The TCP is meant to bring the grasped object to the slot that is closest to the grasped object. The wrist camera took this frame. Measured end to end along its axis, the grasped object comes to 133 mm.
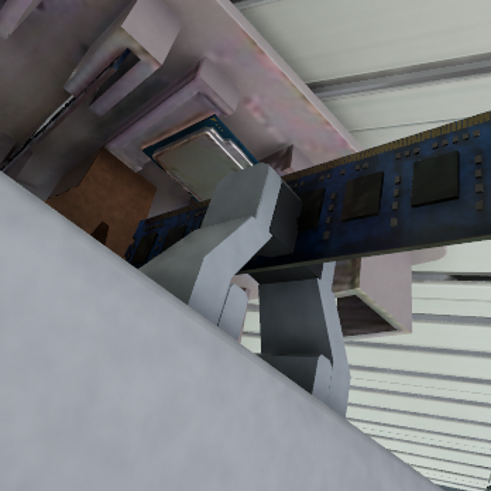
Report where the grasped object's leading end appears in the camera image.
x=126, y=255
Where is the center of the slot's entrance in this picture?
x=88, y=259
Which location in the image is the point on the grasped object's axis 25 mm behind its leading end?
x=170, y=244
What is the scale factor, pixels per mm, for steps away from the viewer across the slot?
2.2
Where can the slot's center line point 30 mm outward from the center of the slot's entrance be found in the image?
x=133, y=239
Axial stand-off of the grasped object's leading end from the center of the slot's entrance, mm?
19.5 mm
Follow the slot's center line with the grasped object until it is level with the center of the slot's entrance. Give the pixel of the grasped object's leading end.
x=98, y=266
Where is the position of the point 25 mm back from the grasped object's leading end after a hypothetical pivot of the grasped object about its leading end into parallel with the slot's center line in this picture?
x=169, y=237
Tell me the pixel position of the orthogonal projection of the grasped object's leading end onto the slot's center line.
x=116, y=247
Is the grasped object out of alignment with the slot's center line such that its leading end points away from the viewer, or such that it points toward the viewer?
Away
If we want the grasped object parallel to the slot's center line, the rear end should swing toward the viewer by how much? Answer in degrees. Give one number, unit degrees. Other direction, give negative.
-2
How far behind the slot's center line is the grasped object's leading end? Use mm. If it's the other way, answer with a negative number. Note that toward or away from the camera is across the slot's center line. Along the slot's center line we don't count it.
2.8
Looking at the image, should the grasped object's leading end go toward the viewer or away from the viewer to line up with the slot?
Toward
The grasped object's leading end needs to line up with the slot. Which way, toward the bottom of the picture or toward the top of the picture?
Up
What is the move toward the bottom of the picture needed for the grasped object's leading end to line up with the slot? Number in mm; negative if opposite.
-3.9
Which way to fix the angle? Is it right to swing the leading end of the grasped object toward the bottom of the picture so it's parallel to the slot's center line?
Yes
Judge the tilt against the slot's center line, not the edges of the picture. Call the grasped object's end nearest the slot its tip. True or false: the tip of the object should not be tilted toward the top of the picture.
True
